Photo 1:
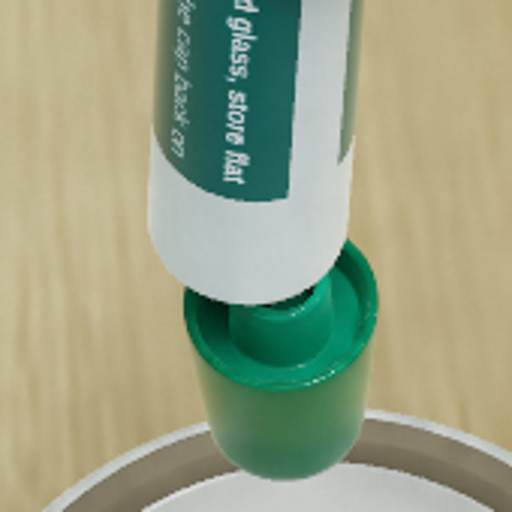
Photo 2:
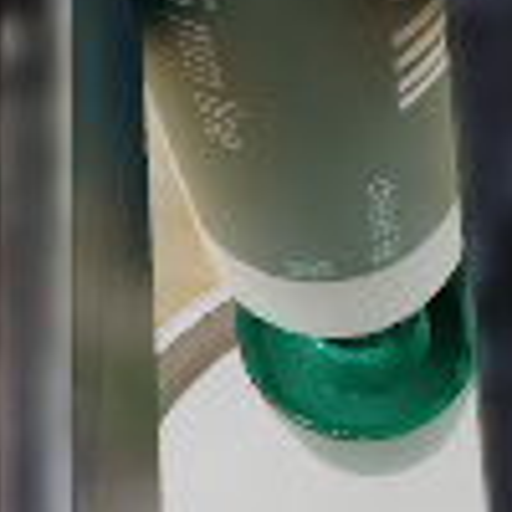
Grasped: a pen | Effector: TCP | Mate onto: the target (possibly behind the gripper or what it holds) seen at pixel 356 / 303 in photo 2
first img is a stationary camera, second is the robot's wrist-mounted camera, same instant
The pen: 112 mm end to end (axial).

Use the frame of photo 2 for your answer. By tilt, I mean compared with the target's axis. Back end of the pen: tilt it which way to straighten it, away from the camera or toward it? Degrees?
Away from the camera, 3.9°

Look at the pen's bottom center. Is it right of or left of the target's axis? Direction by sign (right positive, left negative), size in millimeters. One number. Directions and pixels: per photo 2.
-0.3

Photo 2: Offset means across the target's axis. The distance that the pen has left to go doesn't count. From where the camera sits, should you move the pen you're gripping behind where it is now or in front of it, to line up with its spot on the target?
In front

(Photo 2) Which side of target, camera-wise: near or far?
Far.

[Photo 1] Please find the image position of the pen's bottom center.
(247, 221)

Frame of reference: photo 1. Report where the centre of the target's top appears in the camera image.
(279, 275)

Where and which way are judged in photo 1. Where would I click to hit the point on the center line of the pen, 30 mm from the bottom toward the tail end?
(259, 37)

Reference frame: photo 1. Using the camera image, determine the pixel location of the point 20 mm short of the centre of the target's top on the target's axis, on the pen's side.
(275, 167)

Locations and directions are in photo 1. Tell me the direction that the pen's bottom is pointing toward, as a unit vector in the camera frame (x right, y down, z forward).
[-0.03, 0.59, 0.81]

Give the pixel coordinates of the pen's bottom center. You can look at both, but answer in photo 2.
(334, 210)

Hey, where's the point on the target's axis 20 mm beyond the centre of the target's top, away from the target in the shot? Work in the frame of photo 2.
(341, 223)

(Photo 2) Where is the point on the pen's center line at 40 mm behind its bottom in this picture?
(298, 24)

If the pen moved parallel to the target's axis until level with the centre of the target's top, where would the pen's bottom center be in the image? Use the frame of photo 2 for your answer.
(345, 264)

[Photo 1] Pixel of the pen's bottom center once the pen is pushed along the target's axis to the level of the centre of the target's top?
(251, 291)

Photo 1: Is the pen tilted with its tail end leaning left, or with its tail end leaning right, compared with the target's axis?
right

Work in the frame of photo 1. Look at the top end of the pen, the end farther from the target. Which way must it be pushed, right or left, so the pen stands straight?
Left
